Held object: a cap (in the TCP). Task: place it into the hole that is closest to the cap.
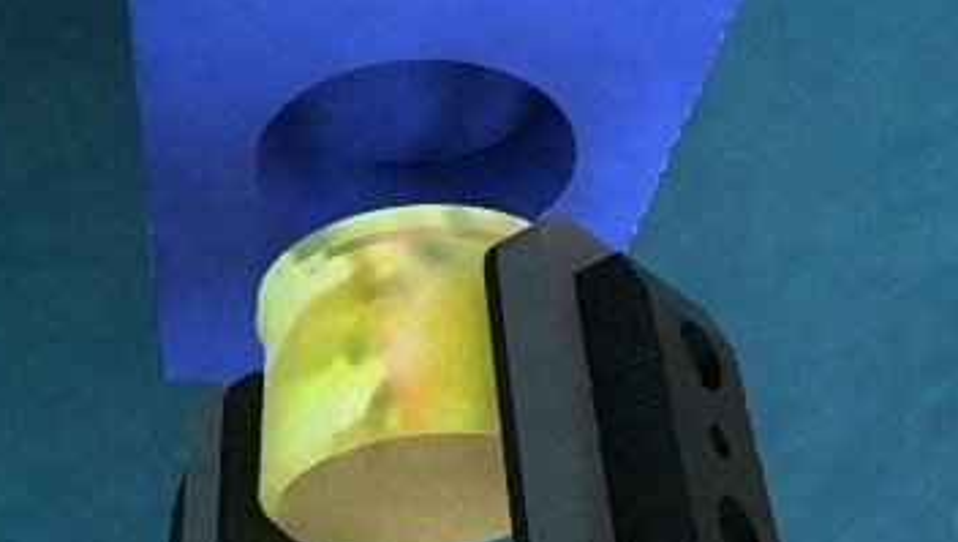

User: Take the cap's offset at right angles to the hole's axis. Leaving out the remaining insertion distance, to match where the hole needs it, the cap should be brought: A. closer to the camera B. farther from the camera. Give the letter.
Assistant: A
